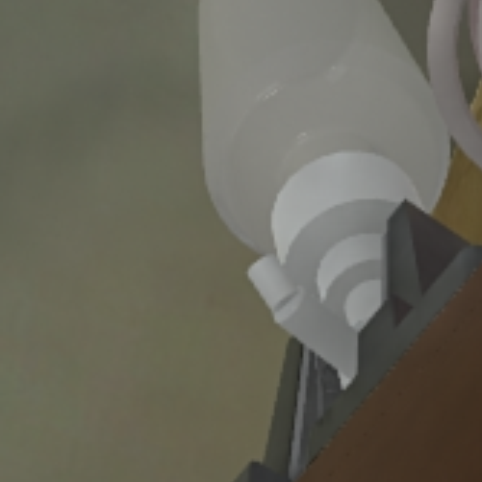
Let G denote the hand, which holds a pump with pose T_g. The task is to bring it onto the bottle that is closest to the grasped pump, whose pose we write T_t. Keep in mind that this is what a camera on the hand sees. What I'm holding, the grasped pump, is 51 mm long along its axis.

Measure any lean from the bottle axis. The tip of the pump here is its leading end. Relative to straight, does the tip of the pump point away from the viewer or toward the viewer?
toward
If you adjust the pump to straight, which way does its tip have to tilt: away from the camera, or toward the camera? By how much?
Away from the camera, 7 degrees
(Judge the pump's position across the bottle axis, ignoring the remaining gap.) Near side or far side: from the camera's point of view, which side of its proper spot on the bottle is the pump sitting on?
Far side
